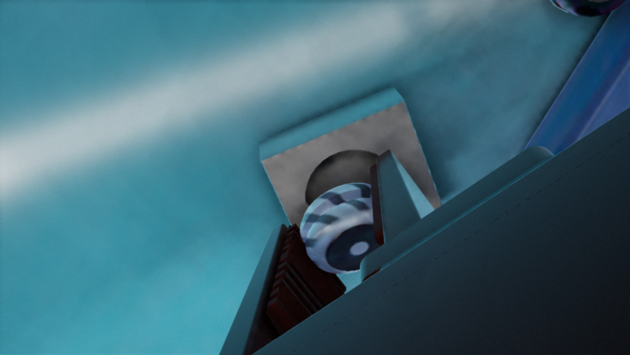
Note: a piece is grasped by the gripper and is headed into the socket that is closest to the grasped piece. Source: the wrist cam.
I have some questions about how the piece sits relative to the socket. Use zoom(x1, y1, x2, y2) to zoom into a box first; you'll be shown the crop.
zoom(220, 110, 440, 330)
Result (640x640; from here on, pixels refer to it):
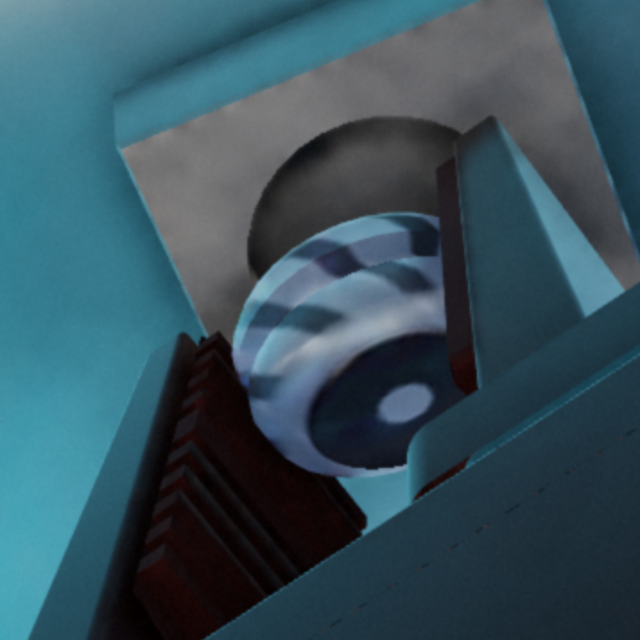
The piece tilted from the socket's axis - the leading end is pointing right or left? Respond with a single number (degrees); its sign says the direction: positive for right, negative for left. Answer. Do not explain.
-4
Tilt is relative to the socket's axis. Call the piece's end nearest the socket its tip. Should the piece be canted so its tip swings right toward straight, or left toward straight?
Right
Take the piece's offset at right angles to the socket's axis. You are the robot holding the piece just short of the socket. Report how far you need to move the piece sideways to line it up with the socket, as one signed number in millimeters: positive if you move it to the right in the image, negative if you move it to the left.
+3 mm
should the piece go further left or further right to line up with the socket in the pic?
further right
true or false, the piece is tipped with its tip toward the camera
true
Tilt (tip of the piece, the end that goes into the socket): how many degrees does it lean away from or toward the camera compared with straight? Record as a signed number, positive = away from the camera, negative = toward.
-25°
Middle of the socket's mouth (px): [385, 246]
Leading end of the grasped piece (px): [357, 293]
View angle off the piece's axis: 50 degrees
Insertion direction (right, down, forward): [-0.09, -0.36, 0.93]
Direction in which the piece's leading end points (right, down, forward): [-0.28, -0.67, 0.69]
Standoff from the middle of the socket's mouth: 8 mm
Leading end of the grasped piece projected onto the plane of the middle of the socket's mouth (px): [344, 253]
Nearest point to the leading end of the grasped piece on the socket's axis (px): [400, 287]
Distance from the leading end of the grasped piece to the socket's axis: 4 mm
